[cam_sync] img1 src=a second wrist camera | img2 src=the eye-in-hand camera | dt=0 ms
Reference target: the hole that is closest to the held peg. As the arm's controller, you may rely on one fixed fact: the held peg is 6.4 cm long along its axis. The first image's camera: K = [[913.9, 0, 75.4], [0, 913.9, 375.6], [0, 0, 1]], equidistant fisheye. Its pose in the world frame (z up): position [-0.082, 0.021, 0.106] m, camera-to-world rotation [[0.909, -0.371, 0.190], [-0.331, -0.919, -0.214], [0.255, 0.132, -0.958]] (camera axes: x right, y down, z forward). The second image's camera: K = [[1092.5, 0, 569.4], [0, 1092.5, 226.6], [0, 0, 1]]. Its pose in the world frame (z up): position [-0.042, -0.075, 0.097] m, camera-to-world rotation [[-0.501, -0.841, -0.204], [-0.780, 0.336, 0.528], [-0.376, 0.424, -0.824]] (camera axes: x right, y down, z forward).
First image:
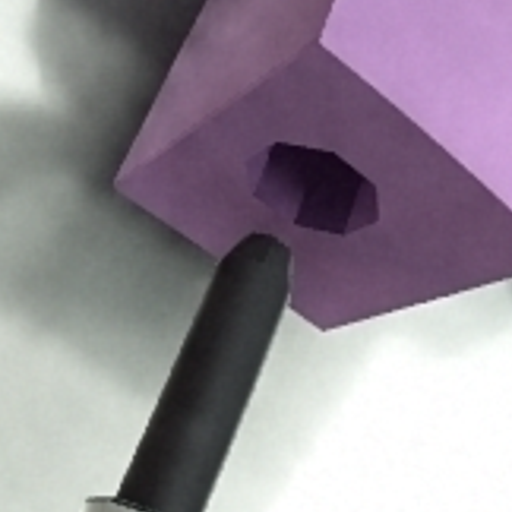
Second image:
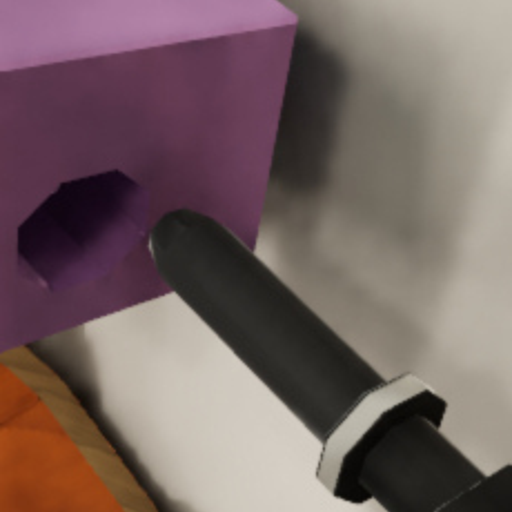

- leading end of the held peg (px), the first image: (268, 246)
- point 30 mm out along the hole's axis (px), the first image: (194, 489)
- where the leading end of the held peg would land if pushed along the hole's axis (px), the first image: (280, 215)
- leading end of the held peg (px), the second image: (171, 228)
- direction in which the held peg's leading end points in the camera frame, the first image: [0.41, -0.86, 0.31]
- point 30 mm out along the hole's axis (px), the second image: (288, 442)
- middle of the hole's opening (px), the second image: (85, 231)
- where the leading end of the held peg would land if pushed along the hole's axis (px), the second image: (148, 206)
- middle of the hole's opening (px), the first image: (312, 190)
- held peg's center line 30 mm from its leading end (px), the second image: (378, 435)
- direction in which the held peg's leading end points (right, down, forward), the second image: [-0.72, -0.56, 0.41]

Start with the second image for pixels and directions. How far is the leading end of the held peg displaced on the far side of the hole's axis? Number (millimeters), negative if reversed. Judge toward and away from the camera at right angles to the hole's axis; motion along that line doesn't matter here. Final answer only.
3

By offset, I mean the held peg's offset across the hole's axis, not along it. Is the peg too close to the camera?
No.
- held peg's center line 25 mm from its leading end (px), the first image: (169, 482)

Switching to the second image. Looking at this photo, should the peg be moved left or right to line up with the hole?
It should be moved left.

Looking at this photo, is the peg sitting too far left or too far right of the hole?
It's sitting too far right.

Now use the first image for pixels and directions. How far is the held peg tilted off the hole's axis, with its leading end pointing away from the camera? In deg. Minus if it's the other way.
0
